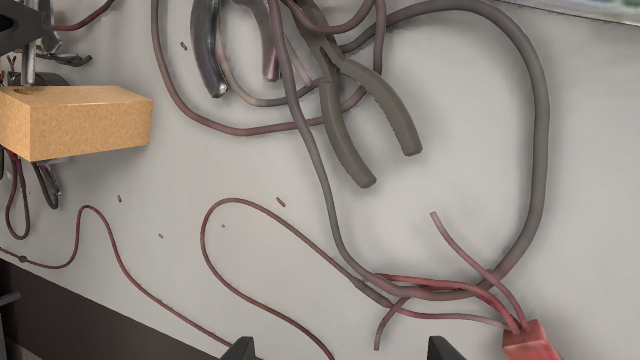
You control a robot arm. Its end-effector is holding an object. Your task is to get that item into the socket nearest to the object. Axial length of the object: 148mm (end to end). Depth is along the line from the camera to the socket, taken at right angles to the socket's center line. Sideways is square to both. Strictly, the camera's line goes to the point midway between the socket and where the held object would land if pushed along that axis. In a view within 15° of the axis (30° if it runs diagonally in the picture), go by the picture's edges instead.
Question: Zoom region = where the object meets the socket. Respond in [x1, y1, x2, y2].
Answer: [0, 20, 100, 120]
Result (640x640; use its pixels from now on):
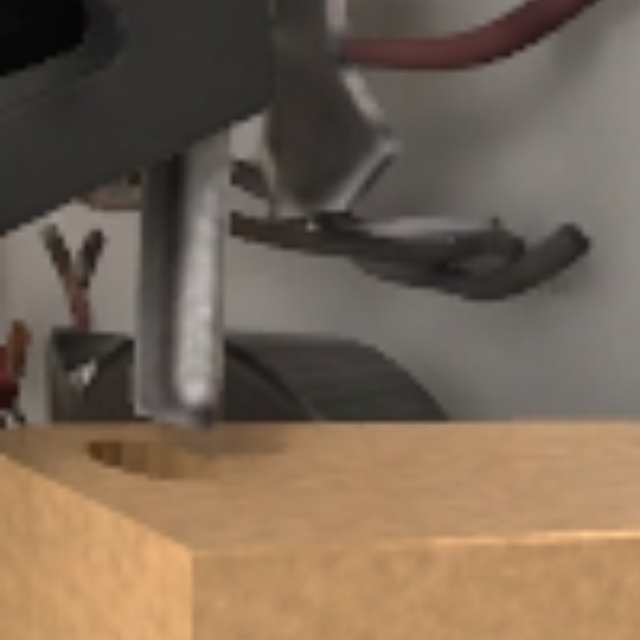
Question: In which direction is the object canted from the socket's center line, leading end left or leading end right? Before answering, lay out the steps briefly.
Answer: Leading end at (174, 430)
20 mm back along its center line: (183, 223)
If it were straight, that would be at (174, 222)
The difference has a component of 9.8 px right
At about 12.72 px/mm, that's 9.8 / 12.72 = 0.8 mm
Its tail end leans asin(0.8 / 20) = 2° that way, so its leading end points left
Answer: Left
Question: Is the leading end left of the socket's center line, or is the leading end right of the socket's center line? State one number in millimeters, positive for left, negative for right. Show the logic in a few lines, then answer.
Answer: Leading end at (174, 430), socket at (154, 460)
Gap along the axis ≈ 2.3 mm
Pushed straight in, it lands at (174, 454)
Its miss has a component of 19.9 px right
Scale that way ≈ 12.45 px/mm
Offset = 19.9 / 12.45 = 1.6 mm
Answer: -1.6
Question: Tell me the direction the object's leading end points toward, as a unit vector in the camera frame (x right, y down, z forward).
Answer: [-0.24, 0.93, 0.29]
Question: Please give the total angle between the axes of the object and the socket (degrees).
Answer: 3°
